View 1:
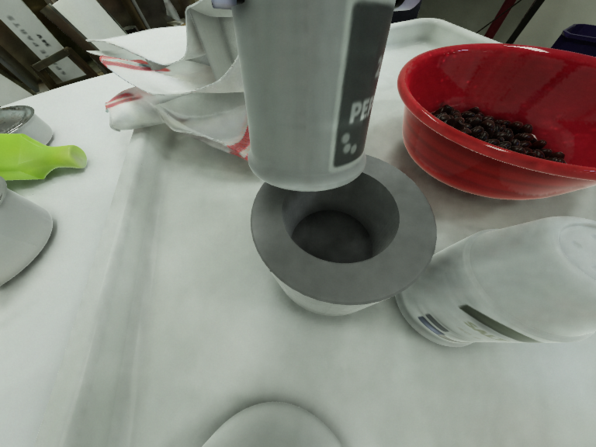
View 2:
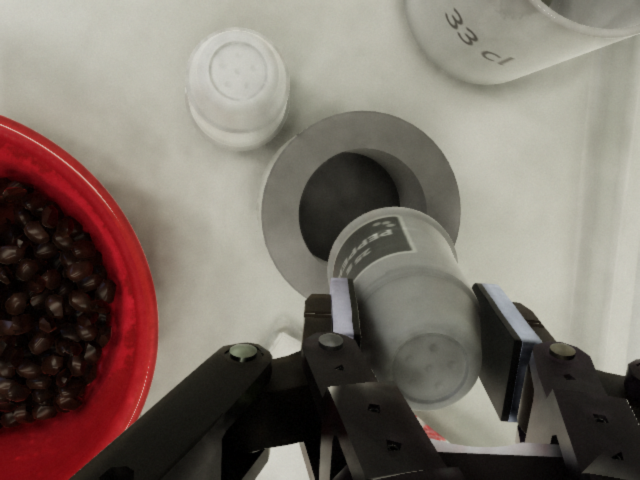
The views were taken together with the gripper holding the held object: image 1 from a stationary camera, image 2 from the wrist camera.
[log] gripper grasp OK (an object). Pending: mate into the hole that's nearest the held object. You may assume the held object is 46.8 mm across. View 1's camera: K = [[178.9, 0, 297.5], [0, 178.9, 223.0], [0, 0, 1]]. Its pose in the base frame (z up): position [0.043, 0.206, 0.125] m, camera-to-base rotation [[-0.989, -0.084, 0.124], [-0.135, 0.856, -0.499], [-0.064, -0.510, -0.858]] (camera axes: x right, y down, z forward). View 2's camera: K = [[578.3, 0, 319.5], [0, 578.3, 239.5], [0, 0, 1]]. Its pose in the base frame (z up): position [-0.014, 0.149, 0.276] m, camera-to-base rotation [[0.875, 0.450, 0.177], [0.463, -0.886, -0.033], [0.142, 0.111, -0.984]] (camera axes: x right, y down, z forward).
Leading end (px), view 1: [306, 158]
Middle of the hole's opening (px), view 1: [338, 207]
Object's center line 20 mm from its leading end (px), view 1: [308, 100]
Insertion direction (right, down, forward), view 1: [0.06, 0.51, 0.86]
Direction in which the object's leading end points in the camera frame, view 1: [0.00, 0.68, 0.73]
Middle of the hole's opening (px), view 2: [363, 214]
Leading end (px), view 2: [391, 269]
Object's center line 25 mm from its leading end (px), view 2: [401, 295]
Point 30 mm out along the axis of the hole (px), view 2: [383, 220]
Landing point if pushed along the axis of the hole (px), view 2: [381, 262]
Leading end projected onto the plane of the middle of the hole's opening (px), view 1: [307, 183]
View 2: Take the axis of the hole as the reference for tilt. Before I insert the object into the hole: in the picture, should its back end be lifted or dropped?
Lifted
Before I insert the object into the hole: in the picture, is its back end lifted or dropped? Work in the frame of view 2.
Dropped
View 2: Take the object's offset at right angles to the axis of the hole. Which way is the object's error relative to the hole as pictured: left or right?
Right
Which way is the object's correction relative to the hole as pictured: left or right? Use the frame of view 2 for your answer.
Left
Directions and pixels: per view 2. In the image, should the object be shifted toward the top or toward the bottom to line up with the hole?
Toward the top
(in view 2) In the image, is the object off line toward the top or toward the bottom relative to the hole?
Toward the bottom
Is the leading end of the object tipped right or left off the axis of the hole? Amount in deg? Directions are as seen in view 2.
Right, 7°
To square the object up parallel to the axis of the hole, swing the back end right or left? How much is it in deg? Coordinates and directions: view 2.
Right, 7°
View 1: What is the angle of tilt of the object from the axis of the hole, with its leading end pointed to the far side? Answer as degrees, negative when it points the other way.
-13
